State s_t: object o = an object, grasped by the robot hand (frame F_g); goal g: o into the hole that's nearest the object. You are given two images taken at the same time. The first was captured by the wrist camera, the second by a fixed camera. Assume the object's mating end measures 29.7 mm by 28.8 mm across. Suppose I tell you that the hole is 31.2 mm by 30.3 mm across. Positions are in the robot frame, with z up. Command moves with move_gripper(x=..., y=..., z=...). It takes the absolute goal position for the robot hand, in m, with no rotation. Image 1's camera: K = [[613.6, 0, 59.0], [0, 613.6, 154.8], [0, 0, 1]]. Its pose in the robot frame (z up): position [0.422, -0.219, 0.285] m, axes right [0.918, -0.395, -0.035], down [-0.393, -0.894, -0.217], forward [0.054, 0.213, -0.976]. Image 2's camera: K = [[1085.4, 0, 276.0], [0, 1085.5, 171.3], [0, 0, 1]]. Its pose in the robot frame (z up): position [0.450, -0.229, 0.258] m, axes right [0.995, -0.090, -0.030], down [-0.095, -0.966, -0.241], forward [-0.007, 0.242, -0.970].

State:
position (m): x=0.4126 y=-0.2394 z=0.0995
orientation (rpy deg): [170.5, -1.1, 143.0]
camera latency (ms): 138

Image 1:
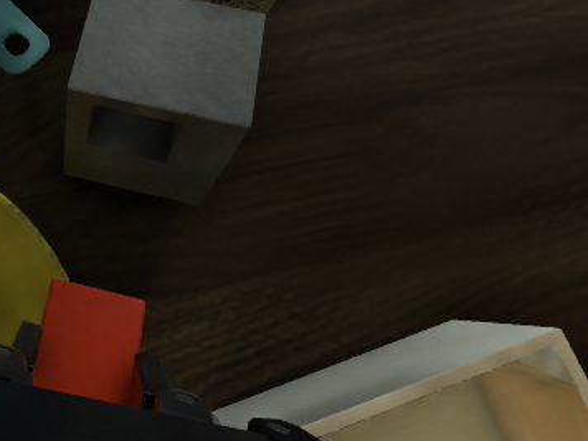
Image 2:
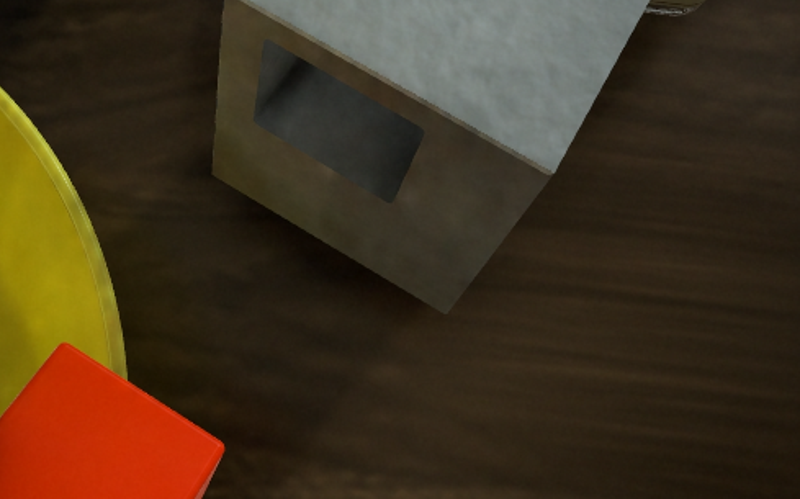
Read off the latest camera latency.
138 ms

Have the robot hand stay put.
move_gripper(x=0.4126, y=-0.2394, z=0.0995)
